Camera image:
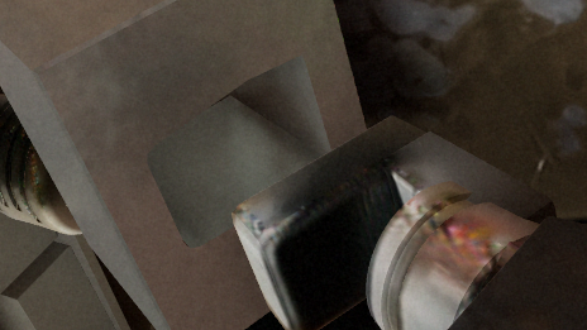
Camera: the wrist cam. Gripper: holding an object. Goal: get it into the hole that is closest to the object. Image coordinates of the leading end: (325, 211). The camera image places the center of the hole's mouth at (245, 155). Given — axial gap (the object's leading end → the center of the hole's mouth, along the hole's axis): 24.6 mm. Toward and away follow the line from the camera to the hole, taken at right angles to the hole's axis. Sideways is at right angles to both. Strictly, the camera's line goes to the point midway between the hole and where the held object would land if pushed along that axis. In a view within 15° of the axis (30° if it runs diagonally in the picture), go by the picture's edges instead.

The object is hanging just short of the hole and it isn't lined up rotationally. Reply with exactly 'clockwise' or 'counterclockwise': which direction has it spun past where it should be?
clockwise

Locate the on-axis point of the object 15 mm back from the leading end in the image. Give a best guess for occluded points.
(391, 260)

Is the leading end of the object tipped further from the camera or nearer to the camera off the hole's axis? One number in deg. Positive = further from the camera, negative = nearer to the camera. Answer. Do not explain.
+6

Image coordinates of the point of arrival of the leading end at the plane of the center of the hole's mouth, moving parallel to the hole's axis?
(233, 143)

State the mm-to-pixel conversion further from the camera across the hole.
4.9

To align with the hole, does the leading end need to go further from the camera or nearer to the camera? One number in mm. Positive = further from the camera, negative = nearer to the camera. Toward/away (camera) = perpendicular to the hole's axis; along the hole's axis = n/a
+3.3
